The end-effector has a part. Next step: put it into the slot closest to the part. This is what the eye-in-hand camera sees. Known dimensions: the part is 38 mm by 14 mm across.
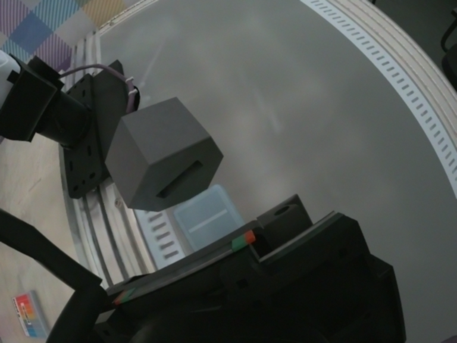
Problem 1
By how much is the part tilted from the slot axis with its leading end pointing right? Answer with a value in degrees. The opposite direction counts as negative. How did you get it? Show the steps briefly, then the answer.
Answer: Leading end at [196, 197]
20 mm back along its center line: [210, 223]
If it were straight, that would be at [213, 220]
The difference has a component of 4.0 px left
At about 1.51 px/mm, that's 4.0 / 1.51 = 2.6 mm
Its rear end leans asin(2.6 / 20) = 7° that way, so its leading end points right
So: 7

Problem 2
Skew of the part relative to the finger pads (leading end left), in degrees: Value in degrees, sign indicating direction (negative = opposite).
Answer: 0

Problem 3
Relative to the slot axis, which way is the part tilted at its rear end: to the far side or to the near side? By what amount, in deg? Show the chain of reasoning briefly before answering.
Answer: If it were straight, the part would be seen about 73° from end-on
It's seen about 81° from end-on
Its rear end leans 81 - 73 = 8° to the far side, so its leading end points to the near side
So: 8° to the far side

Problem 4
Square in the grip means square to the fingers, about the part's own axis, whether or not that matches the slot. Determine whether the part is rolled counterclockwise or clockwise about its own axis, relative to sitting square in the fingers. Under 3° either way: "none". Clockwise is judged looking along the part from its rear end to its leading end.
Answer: none

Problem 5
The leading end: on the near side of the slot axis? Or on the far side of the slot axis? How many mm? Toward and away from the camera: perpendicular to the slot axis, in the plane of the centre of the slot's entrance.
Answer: 0.2 mm to the near side

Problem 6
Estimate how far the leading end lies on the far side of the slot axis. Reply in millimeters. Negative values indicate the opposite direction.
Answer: -0.2

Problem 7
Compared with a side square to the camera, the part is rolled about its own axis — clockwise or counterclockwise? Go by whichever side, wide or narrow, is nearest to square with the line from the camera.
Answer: counterclockwise

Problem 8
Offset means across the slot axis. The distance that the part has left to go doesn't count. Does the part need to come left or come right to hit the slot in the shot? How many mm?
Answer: Left, 2.4 mm

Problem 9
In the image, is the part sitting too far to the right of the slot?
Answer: Yes

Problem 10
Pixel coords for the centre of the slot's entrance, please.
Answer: [179, 180]

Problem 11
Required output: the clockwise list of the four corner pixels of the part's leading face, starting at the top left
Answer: [170, 210], [217, 182], [220, 184], [177, 209]

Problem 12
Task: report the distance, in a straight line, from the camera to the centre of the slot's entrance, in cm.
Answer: 14.8 cm

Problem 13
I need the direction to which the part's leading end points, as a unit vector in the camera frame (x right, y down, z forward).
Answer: [-0.50, -0.85, 0.18]

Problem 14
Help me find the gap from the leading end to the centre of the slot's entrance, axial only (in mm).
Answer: 17.0

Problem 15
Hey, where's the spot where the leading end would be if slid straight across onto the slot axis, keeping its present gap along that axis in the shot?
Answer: [193, 199]

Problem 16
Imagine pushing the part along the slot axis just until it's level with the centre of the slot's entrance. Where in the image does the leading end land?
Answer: [182, 178]
